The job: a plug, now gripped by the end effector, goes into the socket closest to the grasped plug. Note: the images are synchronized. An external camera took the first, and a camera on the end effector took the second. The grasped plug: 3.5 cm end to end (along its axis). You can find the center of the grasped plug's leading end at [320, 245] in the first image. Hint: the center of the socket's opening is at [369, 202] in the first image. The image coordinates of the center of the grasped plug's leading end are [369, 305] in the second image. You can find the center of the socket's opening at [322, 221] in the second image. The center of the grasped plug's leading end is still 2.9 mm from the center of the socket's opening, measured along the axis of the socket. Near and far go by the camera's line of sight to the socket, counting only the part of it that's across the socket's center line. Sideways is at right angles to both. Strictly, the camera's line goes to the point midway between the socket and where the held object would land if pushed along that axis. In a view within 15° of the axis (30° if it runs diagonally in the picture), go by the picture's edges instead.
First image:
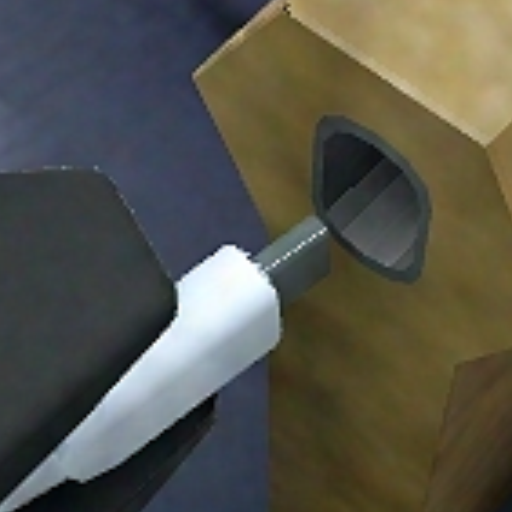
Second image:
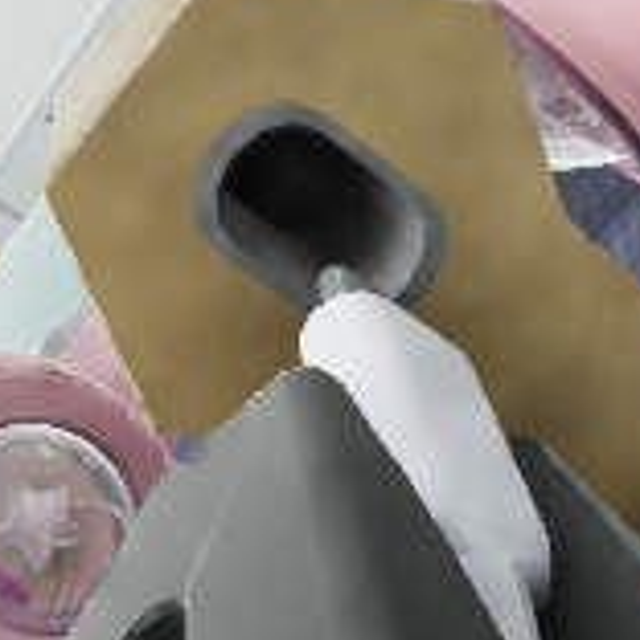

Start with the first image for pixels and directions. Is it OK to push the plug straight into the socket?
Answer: Not yet. Tilt the plug's rear end 8° to the right and 8° nearer to the camera, pivoting on its leading end. Move the plug 5.7 mm nearer to the camera. Then slide it straight in.
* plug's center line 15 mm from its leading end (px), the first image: [173, 354]
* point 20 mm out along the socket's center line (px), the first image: [198, 372]
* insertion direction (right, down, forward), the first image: [0.66, -0.68, 0.33]
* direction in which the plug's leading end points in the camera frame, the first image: [0.78, -0.60, 0.19]
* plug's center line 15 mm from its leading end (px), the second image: [415, 439]
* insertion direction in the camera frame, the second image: [-0.12, -0.20, 0.97]
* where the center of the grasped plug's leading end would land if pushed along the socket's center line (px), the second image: [359, 291]
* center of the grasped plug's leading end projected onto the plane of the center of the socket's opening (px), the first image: [343, 222]
